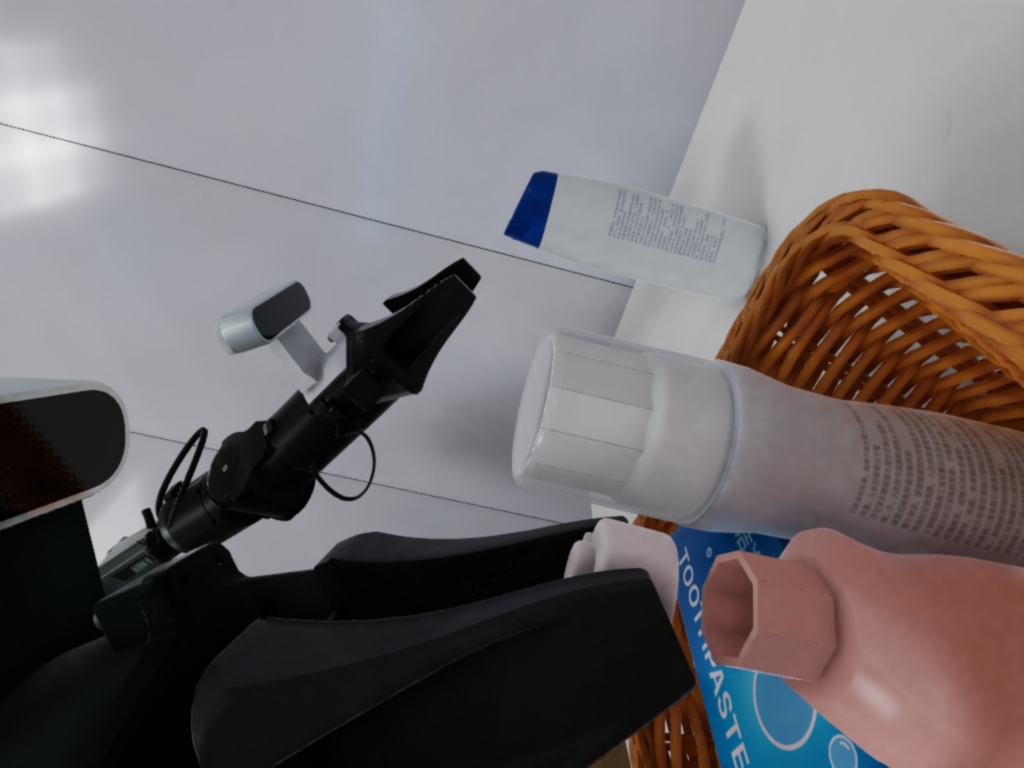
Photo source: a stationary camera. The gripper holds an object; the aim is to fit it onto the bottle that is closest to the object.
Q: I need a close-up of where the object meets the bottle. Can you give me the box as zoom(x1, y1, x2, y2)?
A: zoom(530, 458, 840, 768)
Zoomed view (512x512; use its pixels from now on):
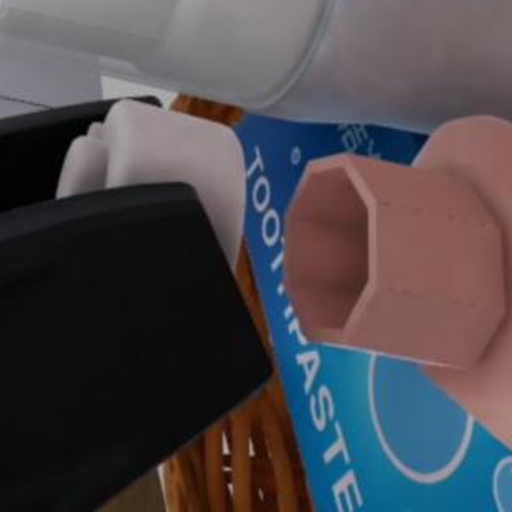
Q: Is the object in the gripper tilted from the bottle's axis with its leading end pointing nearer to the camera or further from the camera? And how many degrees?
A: 8° nearer
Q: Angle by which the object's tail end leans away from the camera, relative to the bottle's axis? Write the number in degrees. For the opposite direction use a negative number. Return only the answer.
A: 8
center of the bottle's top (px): (326, 247)
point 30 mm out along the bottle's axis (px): (56, 192)
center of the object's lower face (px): (212, 232)
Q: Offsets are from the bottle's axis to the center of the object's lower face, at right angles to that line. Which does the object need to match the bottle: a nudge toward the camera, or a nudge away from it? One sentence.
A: It needs a nudge toward the camera.
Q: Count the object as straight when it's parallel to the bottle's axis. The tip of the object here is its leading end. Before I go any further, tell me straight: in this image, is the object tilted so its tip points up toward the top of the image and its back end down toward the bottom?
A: No
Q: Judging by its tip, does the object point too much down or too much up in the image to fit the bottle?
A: down
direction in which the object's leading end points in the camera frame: [0.97, 0.25, -0.05]
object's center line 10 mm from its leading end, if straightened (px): (133, 216)
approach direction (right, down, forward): [0.97, 0.23, 0.10]
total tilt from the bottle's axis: 8°
